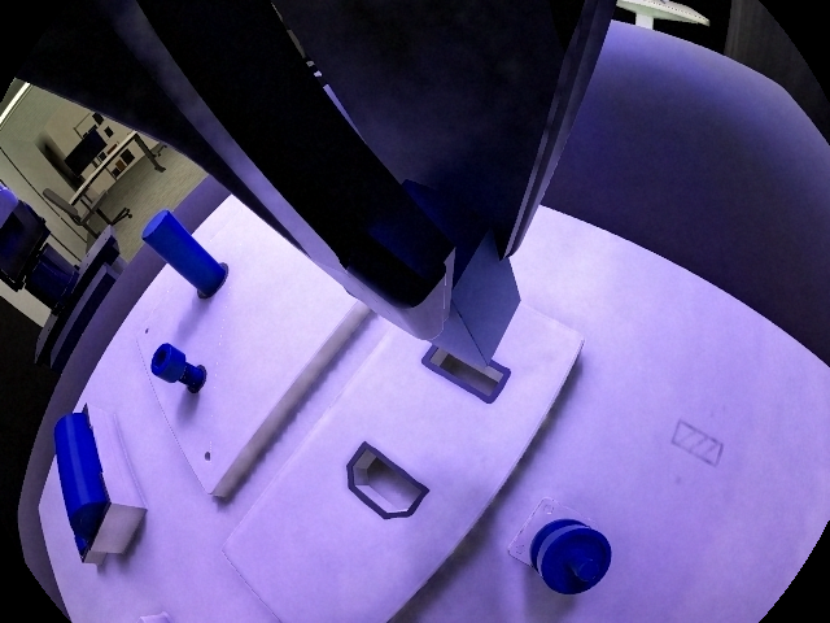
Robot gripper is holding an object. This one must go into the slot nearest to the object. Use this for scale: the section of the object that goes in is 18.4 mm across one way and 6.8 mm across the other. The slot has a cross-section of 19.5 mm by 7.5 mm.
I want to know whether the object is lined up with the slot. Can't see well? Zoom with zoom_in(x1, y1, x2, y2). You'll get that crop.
zoom_in(300, 230, 540, 470)
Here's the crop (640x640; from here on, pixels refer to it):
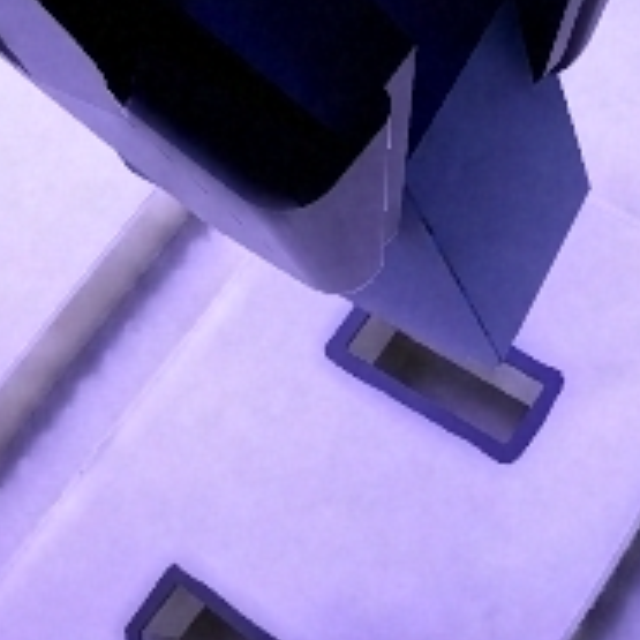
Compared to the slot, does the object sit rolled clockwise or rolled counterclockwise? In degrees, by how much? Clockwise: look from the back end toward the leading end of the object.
5° counterclockwise
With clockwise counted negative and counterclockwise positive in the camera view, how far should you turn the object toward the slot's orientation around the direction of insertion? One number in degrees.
-5°
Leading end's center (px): [356, 243]
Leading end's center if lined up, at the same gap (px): [397, 172]
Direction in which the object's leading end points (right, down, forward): [0.08, 0.35, 0.94]
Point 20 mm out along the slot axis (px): [422, 276]
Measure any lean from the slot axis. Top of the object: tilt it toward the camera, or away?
Away
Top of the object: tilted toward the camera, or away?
Toward
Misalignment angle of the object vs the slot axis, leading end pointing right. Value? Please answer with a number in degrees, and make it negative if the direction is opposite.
-6
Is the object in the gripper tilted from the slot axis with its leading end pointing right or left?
Left
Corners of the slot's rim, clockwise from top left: [384, 290], [547, 382], [506, 447], [343, 348]
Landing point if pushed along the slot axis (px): [418, 414]
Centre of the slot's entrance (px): [443, 365]
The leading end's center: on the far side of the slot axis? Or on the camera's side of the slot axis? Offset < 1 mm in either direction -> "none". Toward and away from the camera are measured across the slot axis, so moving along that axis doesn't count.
Camera's side
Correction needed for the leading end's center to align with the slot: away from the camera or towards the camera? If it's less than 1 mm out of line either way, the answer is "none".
Away
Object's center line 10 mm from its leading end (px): [352, 179]
